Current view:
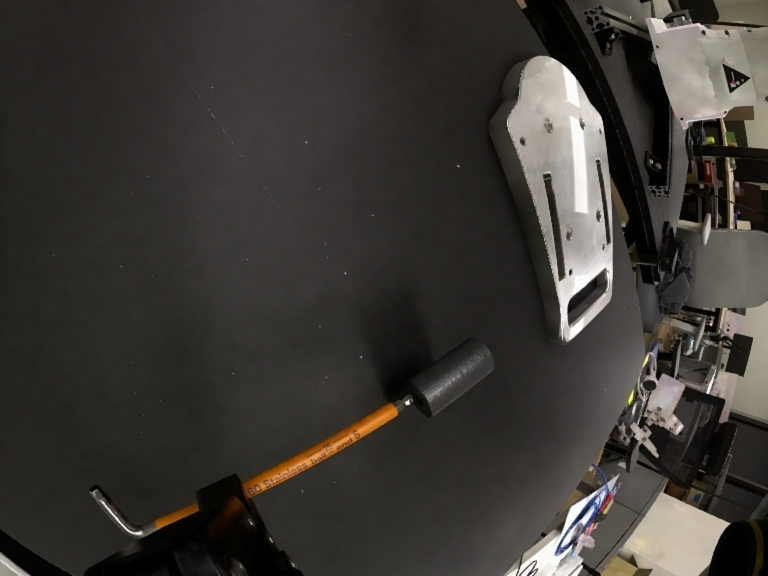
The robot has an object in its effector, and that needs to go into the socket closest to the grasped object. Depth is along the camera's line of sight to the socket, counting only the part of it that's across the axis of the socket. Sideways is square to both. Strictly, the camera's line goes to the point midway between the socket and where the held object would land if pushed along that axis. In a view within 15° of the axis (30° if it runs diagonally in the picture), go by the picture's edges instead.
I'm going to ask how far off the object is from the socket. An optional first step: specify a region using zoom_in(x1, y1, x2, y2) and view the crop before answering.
zoom_in(370, 360, 470, 460)
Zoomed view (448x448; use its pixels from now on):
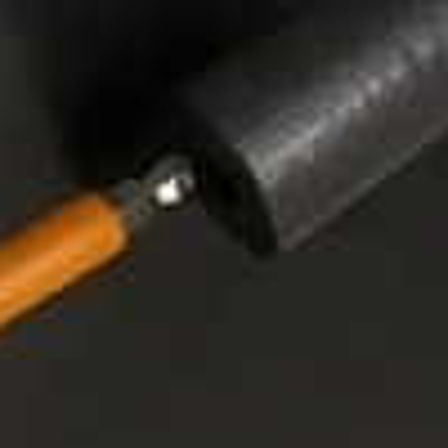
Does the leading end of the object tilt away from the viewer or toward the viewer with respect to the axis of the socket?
Away
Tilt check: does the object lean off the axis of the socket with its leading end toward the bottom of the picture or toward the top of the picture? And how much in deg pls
1 degree down
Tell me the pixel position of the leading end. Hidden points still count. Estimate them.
[184, 169]
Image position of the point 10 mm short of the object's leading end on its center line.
[117, 212]
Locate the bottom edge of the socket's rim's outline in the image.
[236, 208]
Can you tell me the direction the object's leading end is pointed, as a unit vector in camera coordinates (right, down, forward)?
[0.80, -0.34, 0.50]
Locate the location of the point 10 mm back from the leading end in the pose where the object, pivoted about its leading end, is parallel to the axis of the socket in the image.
[114, 216]
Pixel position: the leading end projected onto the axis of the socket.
[196, 190]
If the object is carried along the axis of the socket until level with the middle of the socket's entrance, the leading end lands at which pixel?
[203, 156]
